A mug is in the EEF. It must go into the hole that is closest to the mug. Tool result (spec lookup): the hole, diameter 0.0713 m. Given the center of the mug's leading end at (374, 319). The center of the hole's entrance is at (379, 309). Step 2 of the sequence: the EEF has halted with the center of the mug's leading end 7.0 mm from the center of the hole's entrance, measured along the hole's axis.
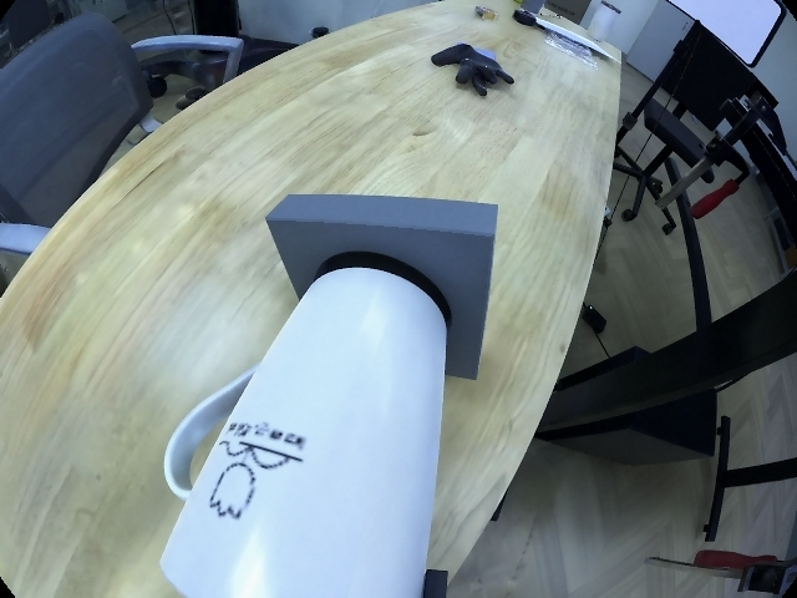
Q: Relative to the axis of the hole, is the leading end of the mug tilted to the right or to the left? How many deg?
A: left, 5°
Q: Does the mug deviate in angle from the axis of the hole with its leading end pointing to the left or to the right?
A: left
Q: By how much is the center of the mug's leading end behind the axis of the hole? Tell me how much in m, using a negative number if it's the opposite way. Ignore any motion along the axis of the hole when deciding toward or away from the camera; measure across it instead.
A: 0.000
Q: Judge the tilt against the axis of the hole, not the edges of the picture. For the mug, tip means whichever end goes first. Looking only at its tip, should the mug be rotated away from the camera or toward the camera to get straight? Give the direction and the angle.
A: Toward the camera, 3°
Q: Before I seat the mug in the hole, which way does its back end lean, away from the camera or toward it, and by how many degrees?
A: Toward the camera, by 3 degrees.
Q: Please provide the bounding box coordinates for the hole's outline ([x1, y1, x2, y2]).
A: [313, 251, 451, 353]
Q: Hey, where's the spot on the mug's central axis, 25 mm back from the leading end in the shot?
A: (360, 363)
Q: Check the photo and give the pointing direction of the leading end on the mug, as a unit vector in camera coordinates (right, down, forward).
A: [0.20, -0.70, 0.68]
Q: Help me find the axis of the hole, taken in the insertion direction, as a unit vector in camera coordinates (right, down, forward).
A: [0.30, -0.71, 0.64]
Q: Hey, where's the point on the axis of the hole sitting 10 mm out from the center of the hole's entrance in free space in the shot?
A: (372, 324)
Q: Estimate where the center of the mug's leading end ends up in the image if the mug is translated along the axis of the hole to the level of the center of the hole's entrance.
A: (379, 309)
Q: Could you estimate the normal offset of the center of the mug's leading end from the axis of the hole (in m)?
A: 0.000 m
